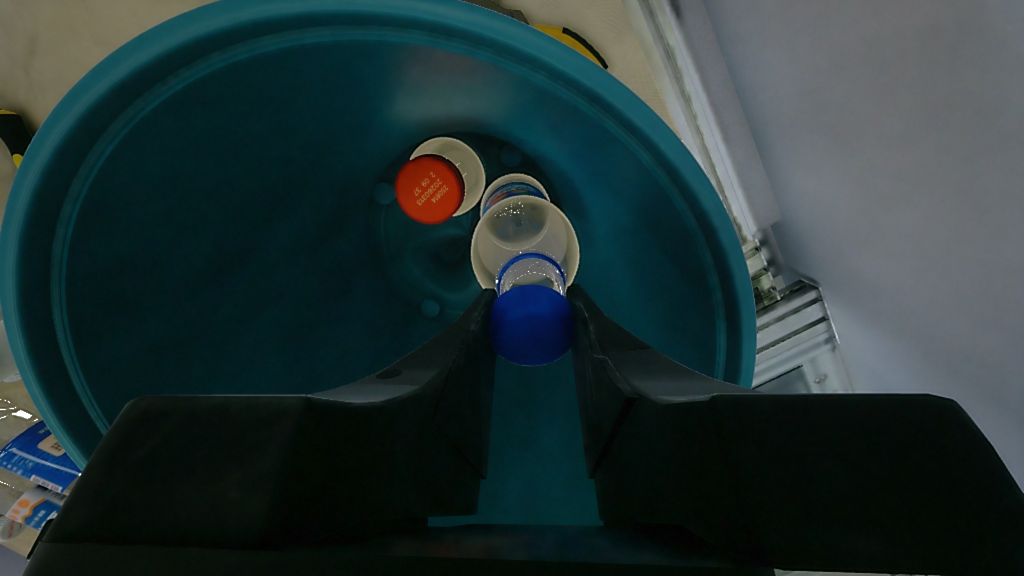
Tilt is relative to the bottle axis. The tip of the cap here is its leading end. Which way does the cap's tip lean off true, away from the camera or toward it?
Toward
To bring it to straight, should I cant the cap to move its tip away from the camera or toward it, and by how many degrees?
Tip away from the camera, 16°
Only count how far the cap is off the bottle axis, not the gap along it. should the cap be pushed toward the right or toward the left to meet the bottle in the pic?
toward the right
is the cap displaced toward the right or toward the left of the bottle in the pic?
toward the left
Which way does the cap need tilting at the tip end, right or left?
Left
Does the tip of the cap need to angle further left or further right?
Further left
